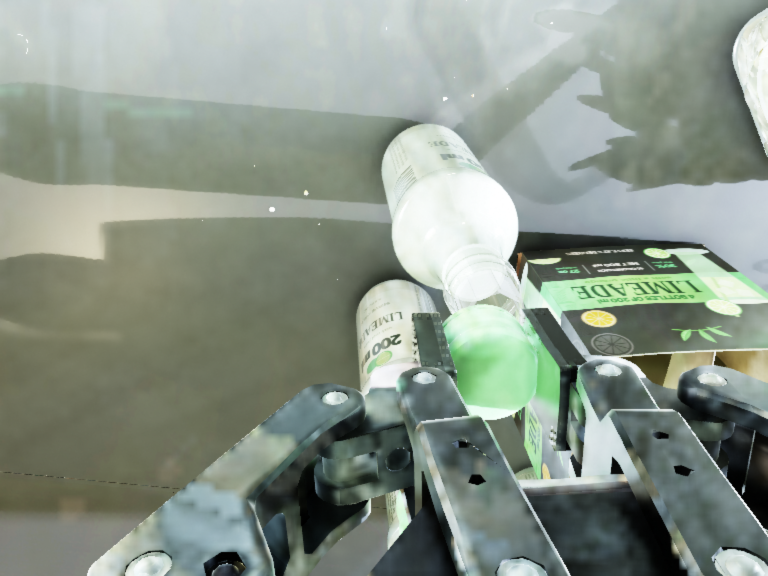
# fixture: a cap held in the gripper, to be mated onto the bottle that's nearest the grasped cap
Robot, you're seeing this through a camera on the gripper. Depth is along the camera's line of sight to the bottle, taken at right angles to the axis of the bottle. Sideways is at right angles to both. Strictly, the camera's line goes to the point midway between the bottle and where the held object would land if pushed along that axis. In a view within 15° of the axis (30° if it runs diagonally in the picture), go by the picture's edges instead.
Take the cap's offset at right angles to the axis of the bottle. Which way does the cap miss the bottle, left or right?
left

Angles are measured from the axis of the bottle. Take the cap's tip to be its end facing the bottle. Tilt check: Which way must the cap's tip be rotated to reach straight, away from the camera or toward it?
The tip must be rotated 6° toward the camera.

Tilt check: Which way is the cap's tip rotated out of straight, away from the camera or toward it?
The tip is rotated 6° away from the camera.

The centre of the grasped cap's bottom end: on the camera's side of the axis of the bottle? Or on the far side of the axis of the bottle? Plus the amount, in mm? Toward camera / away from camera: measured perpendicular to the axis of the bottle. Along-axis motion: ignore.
camera's side, 5.6 mm

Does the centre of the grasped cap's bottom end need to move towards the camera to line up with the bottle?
no
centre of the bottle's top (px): (494, 318)
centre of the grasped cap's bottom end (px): (479, 345)
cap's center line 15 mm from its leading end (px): (489, 373)
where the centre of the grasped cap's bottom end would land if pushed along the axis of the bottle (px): (466, 312)
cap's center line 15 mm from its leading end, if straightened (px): (491, 378)
